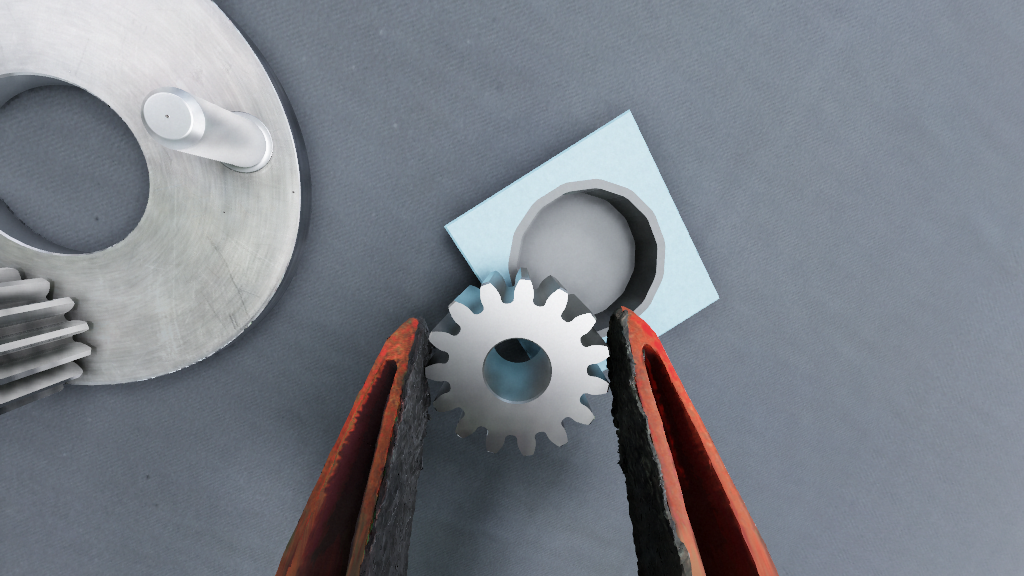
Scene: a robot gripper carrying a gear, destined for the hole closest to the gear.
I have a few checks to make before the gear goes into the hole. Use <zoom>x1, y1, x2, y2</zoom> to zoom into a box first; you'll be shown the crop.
<zoom>200, 60, 700, 560</zoom>
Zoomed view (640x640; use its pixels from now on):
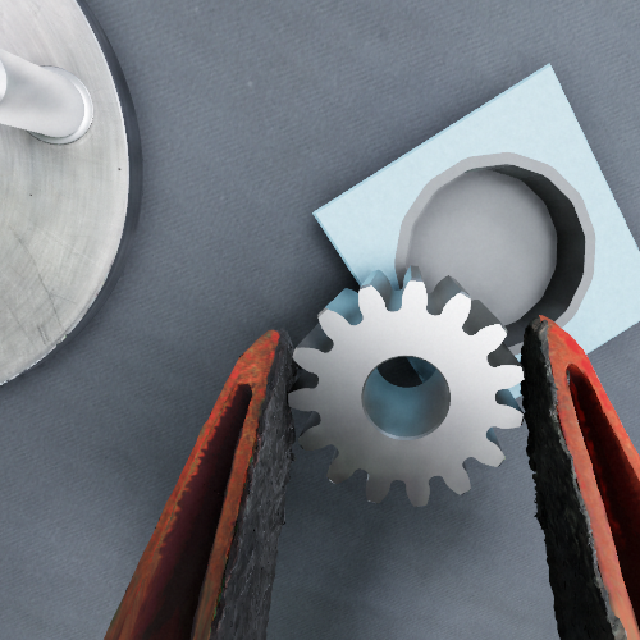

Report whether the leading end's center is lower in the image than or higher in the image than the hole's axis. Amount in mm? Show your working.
Leading end at (406, 356), hole at (497, 260)
Gap along the axis ≈ 6.3 mm
Pushed straight in, it lands at (403, 347)
Its miss has a component of 85.4 px down in the image
Scale that way ≈ 3.98 px/mm
Offset = 85.4 / 3.98 = 21.5 mm
Final answer: Lower, 21.5 mm

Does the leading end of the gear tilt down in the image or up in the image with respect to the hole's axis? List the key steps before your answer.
Leading end at (406, 356)
20 mm back along its center line: (406, 387)
If it were straight, that would be at (419, 391)
The difference has a component of 3.6 px up in the image
At about 5.01 px/mm, that's 3.6 / 5.01 = 0.7 mm
Its back end leans asin(0.7 / 20) = 2° that way, so its leading end points down in the image
Final answer: Down

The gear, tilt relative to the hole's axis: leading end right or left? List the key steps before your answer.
Leading end at (406, 356)
20 mm back along its center line: (406, 387)
If it were straight, that would be at (419, 391)
The difference has a component of 13.7 px left
At about 5.28 px/mm, that's 13.7 / 5.28 = 2.6 mm
Its back end leans asin(2.6 / 20) = 7° that way, so its leading end points right
Final answer: Right
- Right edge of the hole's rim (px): (585, 259)
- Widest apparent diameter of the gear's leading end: 181 px
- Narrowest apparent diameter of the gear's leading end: 174 px
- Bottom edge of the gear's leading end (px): (406, 441)
